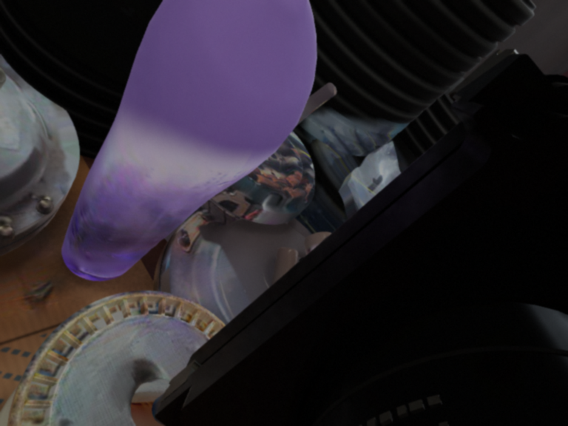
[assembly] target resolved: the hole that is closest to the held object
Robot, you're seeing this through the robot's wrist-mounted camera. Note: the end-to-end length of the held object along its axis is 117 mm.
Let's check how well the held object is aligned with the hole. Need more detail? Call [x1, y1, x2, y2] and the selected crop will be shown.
[110, 306, 230, 426]
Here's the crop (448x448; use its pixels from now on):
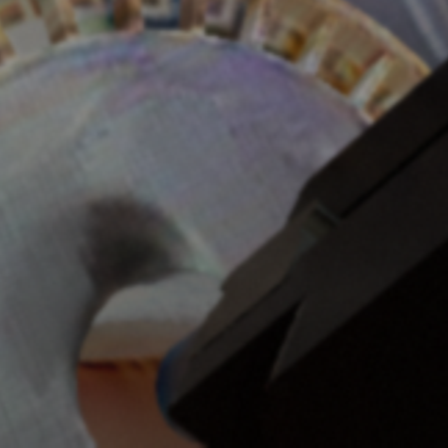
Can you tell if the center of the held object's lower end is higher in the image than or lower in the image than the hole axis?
lower
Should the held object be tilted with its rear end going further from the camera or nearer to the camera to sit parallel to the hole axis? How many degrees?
12° nearer
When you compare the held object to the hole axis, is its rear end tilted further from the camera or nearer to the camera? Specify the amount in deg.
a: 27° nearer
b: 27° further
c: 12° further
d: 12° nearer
c
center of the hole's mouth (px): (177, 372)
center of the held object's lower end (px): (201, 391)
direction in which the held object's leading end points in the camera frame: [-0.67, 0.61, 0.43]
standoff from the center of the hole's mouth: 3.2 mm
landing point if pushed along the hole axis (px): (191, 396)
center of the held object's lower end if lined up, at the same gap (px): (187, 367)
